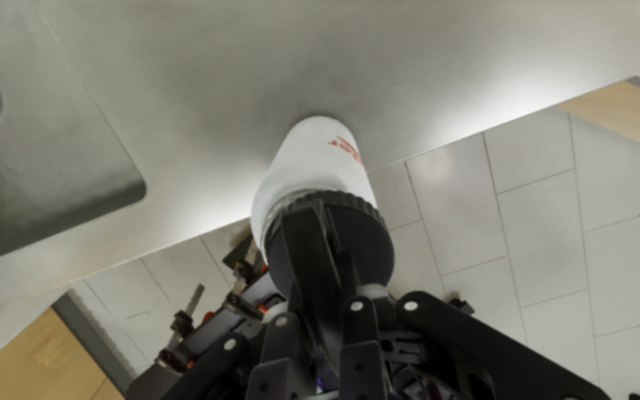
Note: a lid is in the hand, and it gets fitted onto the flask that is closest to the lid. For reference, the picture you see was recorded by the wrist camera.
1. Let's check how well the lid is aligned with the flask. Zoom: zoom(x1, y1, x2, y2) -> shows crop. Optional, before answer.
zoom(230, 110, 490, 370)
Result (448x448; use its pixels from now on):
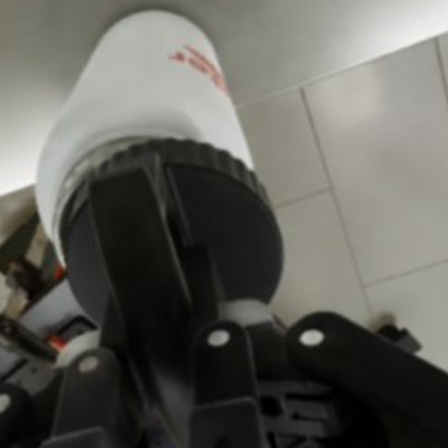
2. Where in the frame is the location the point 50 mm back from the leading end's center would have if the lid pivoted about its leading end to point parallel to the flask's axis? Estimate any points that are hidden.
(174, 324)
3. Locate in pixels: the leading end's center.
(172, 229)
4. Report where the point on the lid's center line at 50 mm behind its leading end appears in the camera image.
(169, 324)
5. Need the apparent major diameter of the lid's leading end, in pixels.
201 px
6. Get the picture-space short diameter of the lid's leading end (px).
175 px
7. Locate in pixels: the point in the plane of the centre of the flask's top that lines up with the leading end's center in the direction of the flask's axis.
(172, 226)
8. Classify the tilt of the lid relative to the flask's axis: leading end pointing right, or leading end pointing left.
right
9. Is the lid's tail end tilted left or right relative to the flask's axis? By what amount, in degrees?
left, 2 degrees
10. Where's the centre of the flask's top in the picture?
(141, 237)
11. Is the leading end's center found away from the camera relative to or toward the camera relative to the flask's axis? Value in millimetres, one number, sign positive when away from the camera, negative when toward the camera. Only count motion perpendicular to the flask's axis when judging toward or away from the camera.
-4.9
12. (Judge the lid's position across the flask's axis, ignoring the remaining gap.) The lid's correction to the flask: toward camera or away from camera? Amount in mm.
Away from camera, 4.9 mm.
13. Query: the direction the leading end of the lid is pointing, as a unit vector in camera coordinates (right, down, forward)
[0.05, -0.38, 0.92]
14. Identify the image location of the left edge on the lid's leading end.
(72, 224)
